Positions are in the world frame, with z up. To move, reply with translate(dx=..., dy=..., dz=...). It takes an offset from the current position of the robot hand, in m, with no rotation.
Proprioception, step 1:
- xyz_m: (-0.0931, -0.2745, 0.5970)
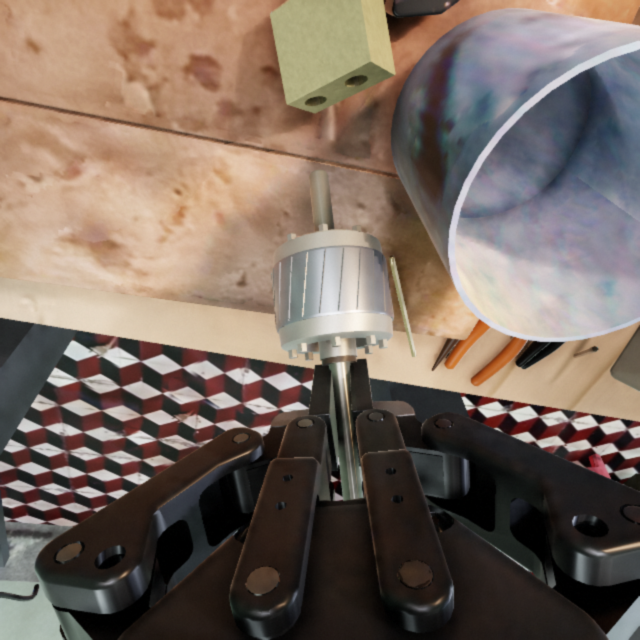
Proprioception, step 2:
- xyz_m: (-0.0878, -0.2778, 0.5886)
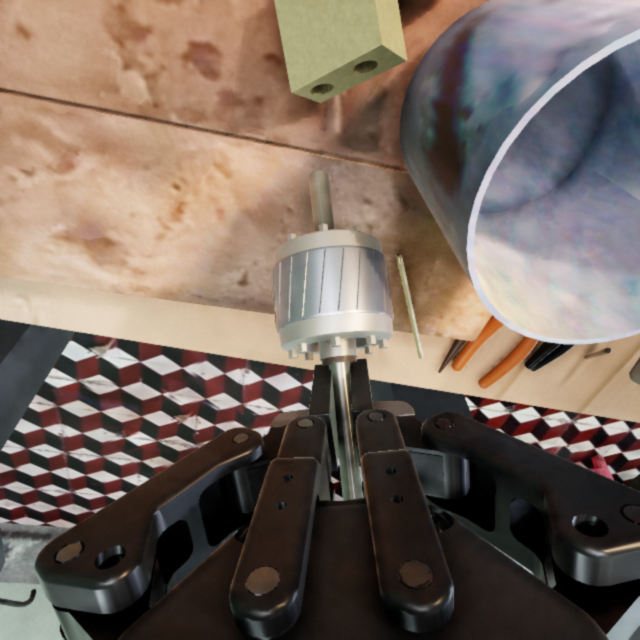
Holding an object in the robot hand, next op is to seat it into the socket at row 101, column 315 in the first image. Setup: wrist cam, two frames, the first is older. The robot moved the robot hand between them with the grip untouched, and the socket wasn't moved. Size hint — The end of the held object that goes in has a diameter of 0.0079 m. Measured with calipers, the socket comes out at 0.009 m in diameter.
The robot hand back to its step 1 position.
translate(dx=-0.0053, dy=0.0033, dz=0.0084)
